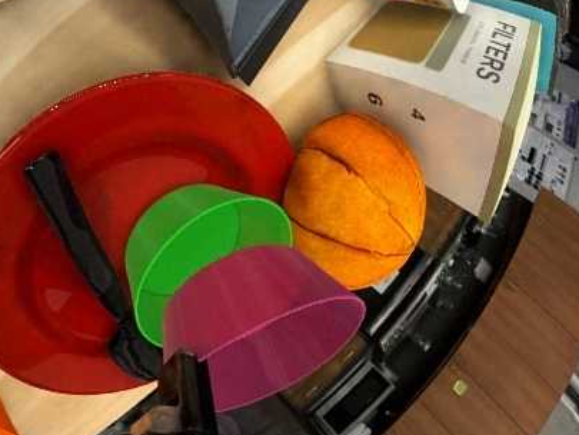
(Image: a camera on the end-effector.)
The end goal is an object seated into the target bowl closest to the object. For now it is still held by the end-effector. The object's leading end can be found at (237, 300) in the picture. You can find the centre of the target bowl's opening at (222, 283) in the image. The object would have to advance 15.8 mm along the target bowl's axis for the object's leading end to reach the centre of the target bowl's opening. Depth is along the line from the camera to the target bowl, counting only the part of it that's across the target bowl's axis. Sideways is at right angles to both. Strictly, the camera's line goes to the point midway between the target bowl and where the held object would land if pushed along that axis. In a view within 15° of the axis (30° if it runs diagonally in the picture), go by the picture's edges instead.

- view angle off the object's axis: 60°
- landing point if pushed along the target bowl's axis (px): (223, 285)
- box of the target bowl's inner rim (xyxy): [138, 200, 289, 347]
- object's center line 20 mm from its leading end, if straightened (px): (257, 321)

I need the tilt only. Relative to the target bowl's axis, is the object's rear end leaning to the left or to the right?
left

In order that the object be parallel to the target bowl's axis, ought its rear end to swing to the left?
no

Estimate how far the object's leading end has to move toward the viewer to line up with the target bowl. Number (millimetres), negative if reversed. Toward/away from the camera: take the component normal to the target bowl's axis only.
+1.9
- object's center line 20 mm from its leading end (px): (251, 326)
